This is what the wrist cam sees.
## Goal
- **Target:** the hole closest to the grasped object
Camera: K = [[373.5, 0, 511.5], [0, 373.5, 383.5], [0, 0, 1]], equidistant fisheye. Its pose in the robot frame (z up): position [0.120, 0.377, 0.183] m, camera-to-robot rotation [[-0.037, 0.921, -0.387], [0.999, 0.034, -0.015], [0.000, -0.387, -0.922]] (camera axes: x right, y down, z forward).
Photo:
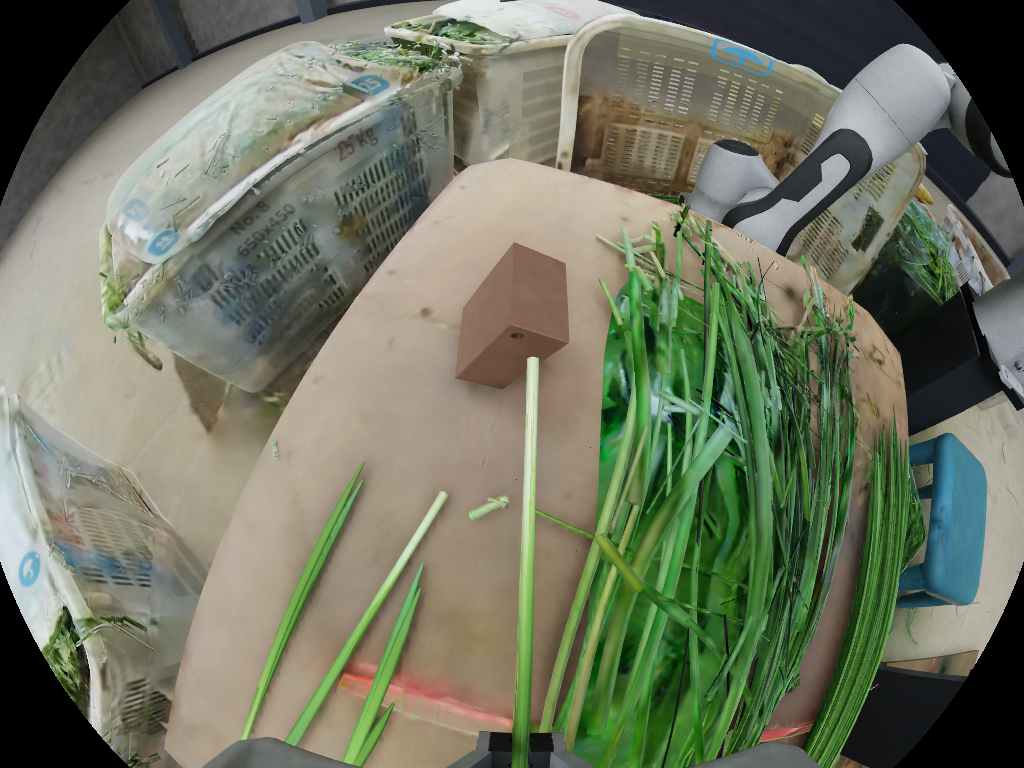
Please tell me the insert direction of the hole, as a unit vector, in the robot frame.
[-1.00, 0.00, 0.00]

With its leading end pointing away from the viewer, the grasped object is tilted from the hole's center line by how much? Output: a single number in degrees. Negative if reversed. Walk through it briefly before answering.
If it were straight, the grasped object would be seen about 63° from end-on
It's seen about 70° from end-on
Its back end leans 70 - 63 = 7° away from the viewer, so its leading end points toward the viewer
=> -7

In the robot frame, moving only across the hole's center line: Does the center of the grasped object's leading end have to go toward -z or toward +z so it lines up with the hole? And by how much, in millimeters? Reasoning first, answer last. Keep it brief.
Move to the right ≈ -6.9 mm, along [0.00, 1.00, 0.02]
Move away from the viewer ≈ 0.4 mm, along [0.00, 0.02, -1.00]
z: -6.9 × 0.02 + 0.4 × -1.0 = -0.5 mm
=> -z, 0.5 mm

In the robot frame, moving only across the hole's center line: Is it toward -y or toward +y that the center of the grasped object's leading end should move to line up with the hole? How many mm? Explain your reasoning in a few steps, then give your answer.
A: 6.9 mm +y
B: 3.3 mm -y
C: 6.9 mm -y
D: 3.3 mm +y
Move to the right ≈ -6.9 mm, along [0.00, 1.00, 0.02]
Move away from the viewer ≈ 0.4 mm, along [0.00, 0.02, -1.00]
y: -6.9 × 1.0 + 0.4 × 0.02 = -6.9 mm
=> C

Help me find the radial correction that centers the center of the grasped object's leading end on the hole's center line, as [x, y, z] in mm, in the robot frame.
[0.0, -6.9, -0.6]

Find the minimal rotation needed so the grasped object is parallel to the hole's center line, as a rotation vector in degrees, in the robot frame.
[0, -7, 0]
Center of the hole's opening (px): [517, 335]
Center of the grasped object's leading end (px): [533, 356]
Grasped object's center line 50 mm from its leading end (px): [530, 478]
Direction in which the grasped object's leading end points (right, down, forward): [0.03, -0.96, 0.27]
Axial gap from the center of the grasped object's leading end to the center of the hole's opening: 10.0 mm
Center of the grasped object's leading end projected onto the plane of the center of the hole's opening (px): [533, 335]
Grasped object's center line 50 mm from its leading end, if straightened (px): [530, 477]
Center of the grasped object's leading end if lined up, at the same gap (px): [516, 356]
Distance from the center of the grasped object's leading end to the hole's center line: 7.0 mm
